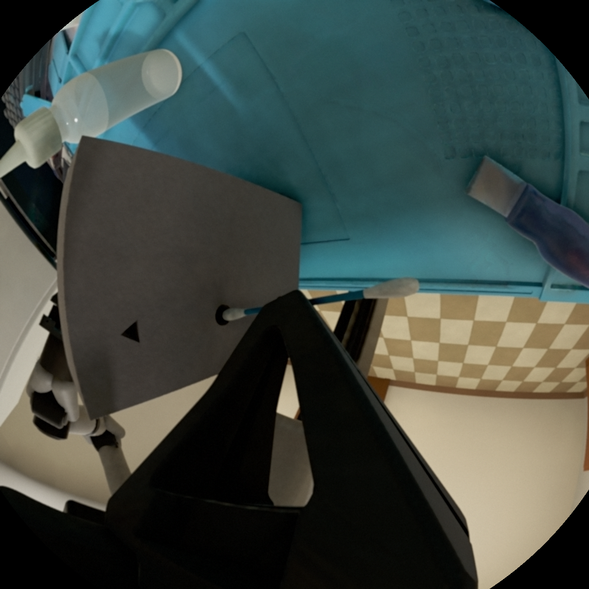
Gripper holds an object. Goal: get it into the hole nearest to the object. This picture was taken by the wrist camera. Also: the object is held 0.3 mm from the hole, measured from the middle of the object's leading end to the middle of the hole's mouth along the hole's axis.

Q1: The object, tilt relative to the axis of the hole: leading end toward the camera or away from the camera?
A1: Away
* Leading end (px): (224, 315)
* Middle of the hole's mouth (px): (223, 315)
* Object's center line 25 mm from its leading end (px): (265, 309)
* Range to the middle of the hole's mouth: 10.4 cm
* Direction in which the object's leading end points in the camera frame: [-0.78, 0.15, 0.61]
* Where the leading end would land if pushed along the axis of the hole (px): (224, 315)
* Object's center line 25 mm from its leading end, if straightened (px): (271, 326)
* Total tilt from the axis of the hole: 16°
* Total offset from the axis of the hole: 0.2 mm
